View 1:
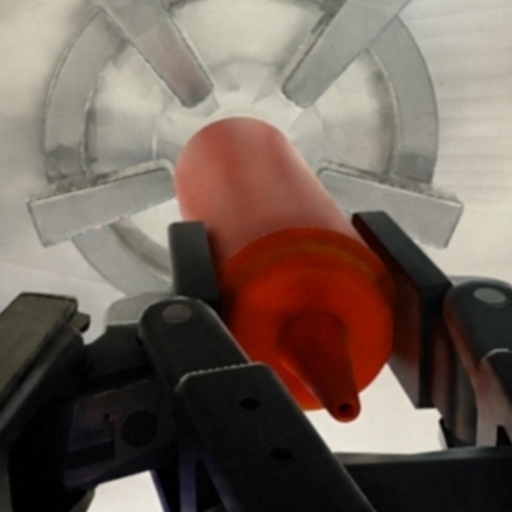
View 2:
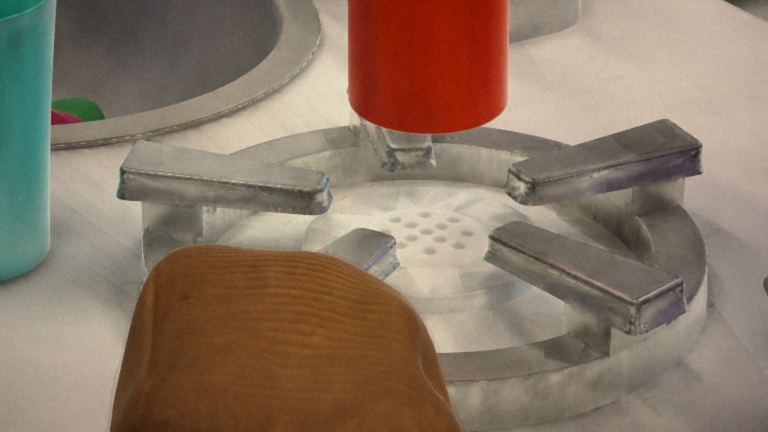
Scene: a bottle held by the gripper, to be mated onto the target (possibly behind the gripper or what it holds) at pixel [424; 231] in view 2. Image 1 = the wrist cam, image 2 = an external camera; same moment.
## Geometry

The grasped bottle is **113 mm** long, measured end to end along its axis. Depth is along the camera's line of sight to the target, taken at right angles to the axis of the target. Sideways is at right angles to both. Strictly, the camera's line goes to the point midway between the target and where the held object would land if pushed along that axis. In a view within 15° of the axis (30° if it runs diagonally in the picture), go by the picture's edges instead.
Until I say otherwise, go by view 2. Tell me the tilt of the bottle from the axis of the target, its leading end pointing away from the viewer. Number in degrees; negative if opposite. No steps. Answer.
1
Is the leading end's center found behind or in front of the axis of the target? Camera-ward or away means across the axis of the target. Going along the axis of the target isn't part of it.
in front
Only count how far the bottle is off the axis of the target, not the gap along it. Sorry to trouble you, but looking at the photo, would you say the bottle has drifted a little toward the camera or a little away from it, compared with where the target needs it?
toward
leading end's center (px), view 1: (236, 176)
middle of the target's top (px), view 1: (240, 149)
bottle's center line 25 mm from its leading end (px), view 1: (250, 206)
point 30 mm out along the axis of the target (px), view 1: (255, 179)
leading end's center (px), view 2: (428, 102)
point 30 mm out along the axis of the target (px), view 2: (427, 113)
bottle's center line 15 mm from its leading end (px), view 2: (428, 40)
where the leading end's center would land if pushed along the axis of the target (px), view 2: (424, 245)
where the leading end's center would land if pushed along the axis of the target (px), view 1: (221, 140)
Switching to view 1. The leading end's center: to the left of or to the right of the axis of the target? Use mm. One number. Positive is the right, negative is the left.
-4.4
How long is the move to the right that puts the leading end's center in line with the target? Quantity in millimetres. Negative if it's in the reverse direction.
4.4
